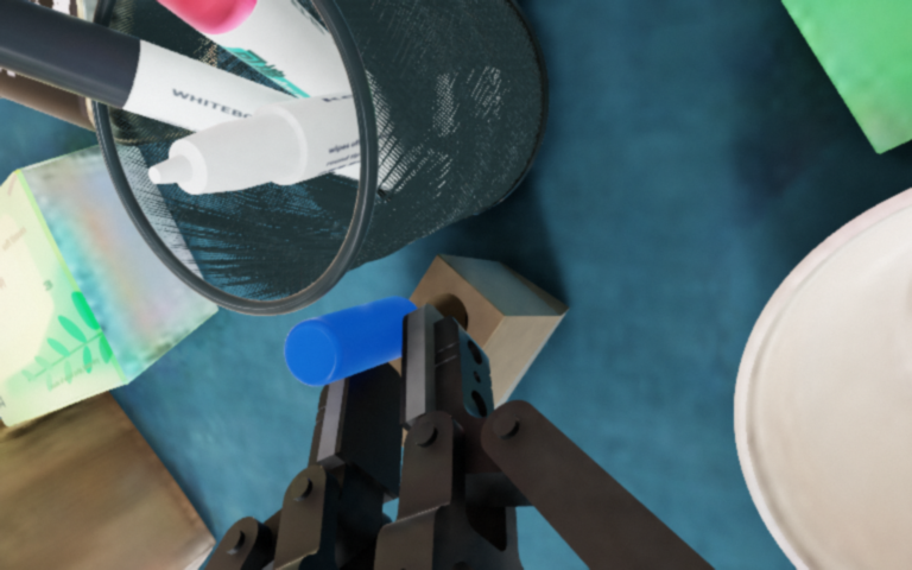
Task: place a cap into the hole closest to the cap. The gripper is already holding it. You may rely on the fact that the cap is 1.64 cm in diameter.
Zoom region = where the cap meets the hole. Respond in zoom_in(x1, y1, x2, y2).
zoom_in(180, 140, 590, 550)
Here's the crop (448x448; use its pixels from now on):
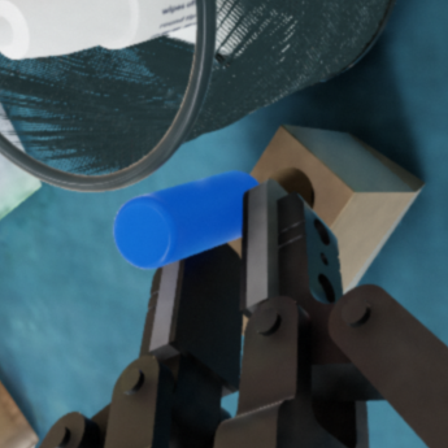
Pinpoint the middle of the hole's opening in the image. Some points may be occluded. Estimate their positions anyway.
[288, 197]
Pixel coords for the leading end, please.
[236, 203]
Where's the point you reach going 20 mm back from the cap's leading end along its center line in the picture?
[196, 216]
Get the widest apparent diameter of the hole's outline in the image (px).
62
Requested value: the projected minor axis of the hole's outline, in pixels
51
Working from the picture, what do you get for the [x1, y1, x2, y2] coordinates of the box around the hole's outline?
[263, 166, 314, 228]
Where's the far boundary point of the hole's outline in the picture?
[263, 198]
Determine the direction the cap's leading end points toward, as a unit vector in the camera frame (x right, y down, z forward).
[0.35, -0.08, 0.93]
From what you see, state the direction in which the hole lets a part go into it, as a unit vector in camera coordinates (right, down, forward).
[0.55, 0.04, 0.83]
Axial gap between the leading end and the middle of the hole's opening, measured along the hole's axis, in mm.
26.5 mm
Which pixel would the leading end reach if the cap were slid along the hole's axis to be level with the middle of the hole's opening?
[296, 202]
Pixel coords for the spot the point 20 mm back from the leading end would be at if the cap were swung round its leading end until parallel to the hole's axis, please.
[180, 204]
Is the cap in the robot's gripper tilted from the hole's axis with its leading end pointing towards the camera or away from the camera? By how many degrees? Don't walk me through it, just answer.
13° away
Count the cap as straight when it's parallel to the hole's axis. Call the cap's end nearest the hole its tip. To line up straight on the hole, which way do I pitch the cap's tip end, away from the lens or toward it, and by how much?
Toward the lens, 13°
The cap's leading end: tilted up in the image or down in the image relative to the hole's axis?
up
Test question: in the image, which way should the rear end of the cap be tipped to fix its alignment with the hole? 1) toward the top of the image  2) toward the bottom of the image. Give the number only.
1
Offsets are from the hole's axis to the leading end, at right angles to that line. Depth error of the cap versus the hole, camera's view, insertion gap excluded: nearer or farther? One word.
nearer
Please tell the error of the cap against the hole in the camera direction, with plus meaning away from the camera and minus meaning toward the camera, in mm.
-2.7 mm
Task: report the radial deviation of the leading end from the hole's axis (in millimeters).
3.0
